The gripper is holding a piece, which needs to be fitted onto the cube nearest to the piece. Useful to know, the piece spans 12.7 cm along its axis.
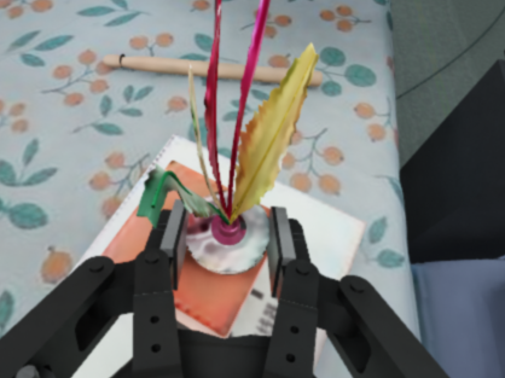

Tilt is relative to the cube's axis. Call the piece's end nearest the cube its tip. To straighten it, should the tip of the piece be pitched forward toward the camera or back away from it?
The tip should be pitched forward toward the camera.

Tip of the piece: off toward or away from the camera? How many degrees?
Away, 2°

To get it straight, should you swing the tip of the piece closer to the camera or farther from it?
closer

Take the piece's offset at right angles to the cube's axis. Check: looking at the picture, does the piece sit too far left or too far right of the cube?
Too far right

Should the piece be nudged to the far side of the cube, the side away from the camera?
Yes
